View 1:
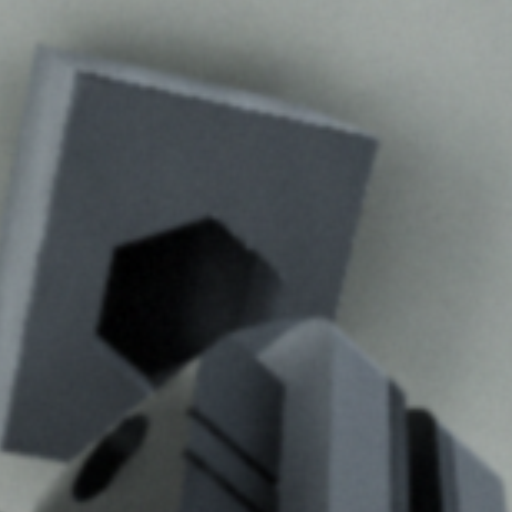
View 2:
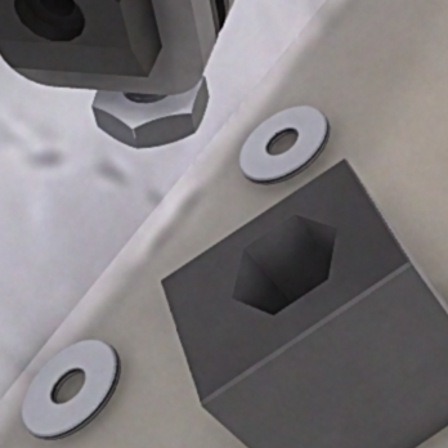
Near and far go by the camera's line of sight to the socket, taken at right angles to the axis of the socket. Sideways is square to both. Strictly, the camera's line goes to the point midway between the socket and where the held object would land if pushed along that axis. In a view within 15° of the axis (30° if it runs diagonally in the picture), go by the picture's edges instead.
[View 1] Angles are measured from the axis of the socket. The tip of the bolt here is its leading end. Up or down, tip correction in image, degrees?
Down 20°
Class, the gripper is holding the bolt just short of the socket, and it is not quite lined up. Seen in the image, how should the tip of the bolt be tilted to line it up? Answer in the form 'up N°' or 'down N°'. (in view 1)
down 20°
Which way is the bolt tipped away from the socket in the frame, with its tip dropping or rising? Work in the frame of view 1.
rising
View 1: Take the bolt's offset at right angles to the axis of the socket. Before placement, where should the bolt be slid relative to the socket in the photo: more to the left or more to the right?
It should be slid more to the left.
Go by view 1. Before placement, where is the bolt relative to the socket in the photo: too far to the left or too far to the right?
It's too far to the right.
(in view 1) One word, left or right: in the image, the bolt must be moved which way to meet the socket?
left
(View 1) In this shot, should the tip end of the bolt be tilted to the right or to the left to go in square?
It should be tilted to the left.
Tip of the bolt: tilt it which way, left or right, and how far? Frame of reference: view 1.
13° to the left
